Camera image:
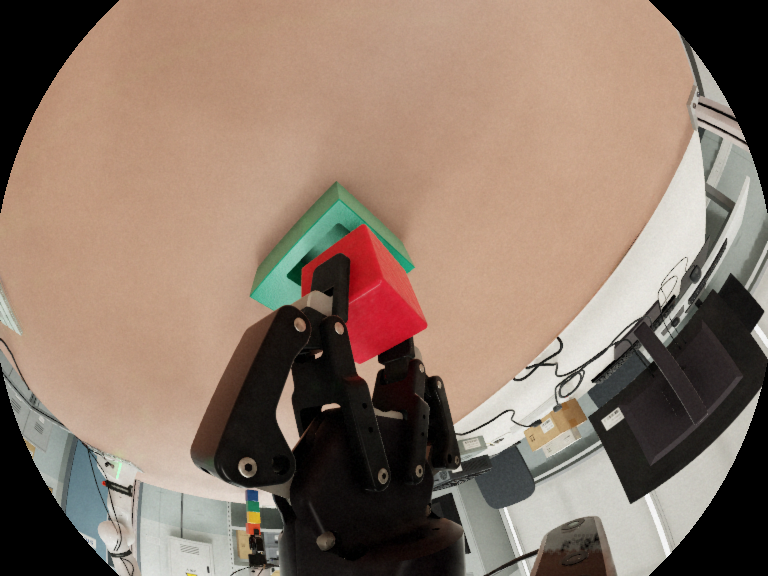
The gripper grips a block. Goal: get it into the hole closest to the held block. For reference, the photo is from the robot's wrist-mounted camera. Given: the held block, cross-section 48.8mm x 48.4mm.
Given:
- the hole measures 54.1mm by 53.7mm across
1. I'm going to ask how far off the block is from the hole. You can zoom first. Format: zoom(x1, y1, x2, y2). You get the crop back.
zoom(240, 120, 480, 360)
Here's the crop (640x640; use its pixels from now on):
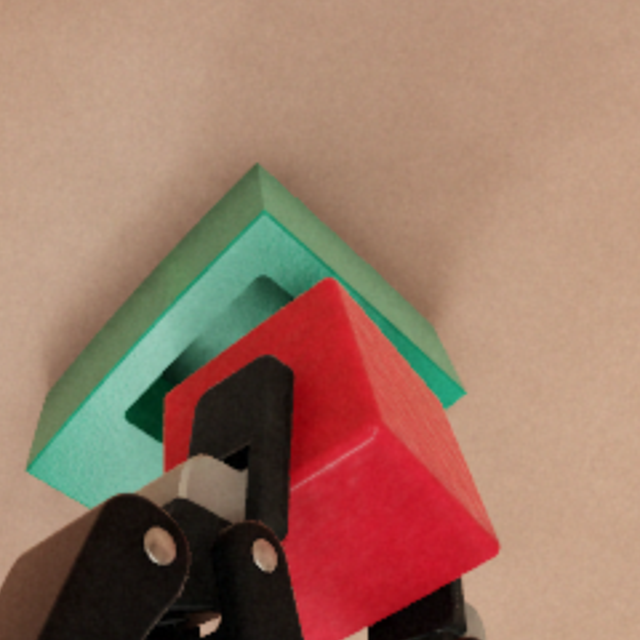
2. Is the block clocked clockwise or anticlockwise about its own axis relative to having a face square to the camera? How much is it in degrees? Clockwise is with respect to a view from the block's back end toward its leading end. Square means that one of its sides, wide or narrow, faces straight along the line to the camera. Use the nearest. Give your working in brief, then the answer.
Across its leading end, its midline runs from (230, 449) to (390, 341)
Square to the camera, that would run from (208, 418) to (405, 376)
So it's rolled about 28° anticlockwise
Answer: anticlockwise, 28°
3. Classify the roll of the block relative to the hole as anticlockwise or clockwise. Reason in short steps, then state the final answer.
Across its leading end, its midline runs from (230, 449) to (390, 341)
Matched to the hole, that would run from (239, 455) to (382, 333)
So it's rolled about 7° clockwise
Answer: clockwise
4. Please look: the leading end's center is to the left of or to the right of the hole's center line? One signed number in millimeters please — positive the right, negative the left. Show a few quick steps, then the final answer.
Leading end at (306, 397), hole at (267, 406)
Gap along the axis ≈ 11.4 mm
Pushed straight in, it lands at (301, 370)
Its miss has a component of 39.6 px to the right
Scale that way ≈ 3.95 px/mm
Offset = 39.6 / 3.95 = 10.0 mm
Answer: 10.0
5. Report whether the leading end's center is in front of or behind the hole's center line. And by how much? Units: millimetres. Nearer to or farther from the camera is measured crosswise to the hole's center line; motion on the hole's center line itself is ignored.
in front, 9.2 mm
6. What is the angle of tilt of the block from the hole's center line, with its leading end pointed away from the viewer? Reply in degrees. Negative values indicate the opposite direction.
-4
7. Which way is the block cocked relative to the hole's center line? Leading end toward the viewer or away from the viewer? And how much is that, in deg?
toward, 4°
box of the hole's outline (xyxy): [120, 271, 411, 512]
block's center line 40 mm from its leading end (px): (334, 524)
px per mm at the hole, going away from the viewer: 3.2
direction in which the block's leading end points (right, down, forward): [-0.21, -0.68, 0.70]
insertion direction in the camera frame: [-0.20, -0.63, 0.75]
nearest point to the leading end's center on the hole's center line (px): (270, 434)
